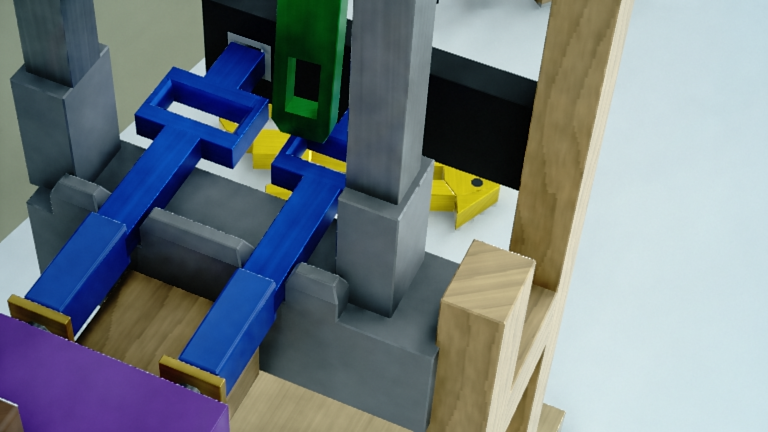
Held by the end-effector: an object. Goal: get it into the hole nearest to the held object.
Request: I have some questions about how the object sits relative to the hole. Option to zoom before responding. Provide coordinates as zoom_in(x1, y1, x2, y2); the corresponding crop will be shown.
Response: zoom_in(120, 0, 450, 330)
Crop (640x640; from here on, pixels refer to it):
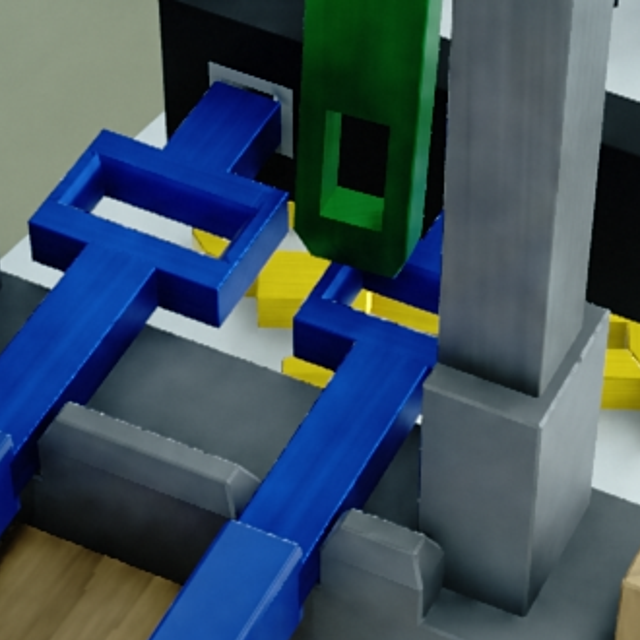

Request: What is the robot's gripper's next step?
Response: Swing the object's upper end 3 deg to the left and 5 deg nearer to the camera, pivoting on its bottom. Roll it 6 deg clockwise, as seen from its upper end. Move the object 7.1 mm to the right and 3.5 mm nearer to the camera. Then push it straight in.

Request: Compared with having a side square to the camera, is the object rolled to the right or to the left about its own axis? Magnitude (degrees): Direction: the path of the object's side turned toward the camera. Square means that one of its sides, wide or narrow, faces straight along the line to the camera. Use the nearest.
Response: 17 deg left

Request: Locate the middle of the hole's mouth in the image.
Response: [425, 301]

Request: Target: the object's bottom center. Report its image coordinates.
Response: [355, 262]

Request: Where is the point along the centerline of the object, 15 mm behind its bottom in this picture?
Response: [363, 144]

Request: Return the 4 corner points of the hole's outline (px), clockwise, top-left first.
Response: [360, 251], [520, 306], [491, 353], [329, 296]

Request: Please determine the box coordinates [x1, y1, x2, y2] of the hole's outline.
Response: [329, 251, 520, 353]

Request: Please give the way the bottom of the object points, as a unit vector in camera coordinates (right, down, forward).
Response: [-0.09, 0.73, 0.68]

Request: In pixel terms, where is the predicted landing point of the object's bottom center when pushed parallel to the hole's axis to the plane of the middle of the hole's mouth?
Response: [354, 274]

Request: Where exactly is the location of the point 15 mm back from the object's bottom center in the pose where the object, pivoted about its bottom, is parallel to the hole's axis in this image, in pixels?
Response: [356, 153]
